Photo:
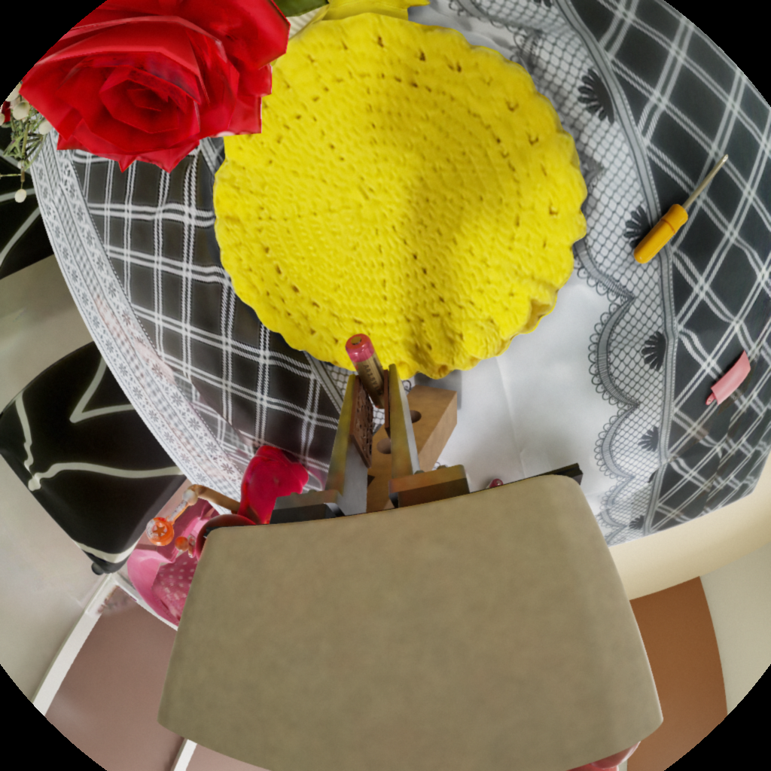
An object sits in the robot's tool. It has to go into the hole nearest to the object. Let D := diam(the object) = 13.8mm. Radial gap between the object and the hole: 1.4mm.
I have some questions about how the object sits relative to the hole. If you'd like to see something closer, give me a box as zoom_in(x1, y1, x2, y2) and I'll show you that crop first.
zoom_in(290, 300, 490, 500)
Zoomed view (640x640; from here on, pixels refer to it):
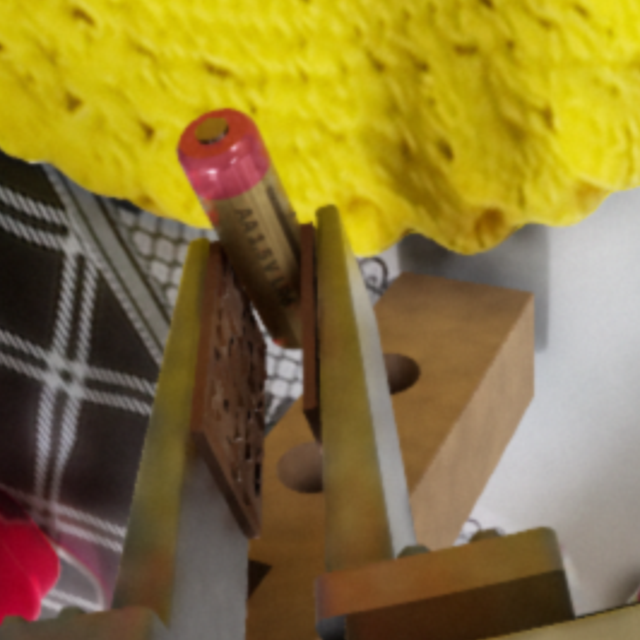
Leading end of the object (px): [303, 322]
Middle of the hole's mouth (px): [315, 466]
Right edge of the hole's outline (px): [355, 460]
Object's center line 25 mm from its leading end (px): [261, 234]
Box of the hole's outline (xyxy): [276, 440, 355, 493]
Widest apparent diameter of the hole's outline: 80 px
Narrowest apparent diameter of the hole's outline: 51 px
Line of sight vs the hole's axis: 50 deg
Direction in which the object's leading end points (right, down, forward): [0.29, 0.64, 0.71]
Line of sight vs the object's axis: 42 deg
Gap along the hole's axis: 35.6 mm
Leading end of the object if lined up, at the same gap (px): [294, 324]
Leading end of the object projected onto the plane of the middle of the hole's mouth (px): [323, 465]
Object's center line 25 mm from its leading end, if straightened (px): [286, 204]

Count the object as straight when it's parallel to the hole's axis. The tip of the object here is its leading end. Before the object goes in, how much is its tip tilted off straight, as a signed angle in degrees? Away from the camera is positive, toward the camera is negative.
+17°

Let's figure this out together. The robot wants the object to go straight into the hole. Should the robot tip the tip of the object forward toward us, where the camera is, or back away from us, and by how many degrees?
Forward toward us, 17 degrees.

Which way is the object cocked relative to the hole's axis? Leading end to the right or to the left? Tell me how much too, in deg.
Right, 12 deg

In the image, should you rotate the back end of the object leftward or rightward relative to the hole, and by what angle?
Rightward, 12°

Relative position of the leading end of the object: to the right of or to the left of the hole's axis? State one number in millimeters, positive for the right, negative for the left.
+1.7

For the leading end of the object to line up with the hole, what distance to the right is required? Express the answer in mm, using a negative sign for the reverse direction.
-1.7
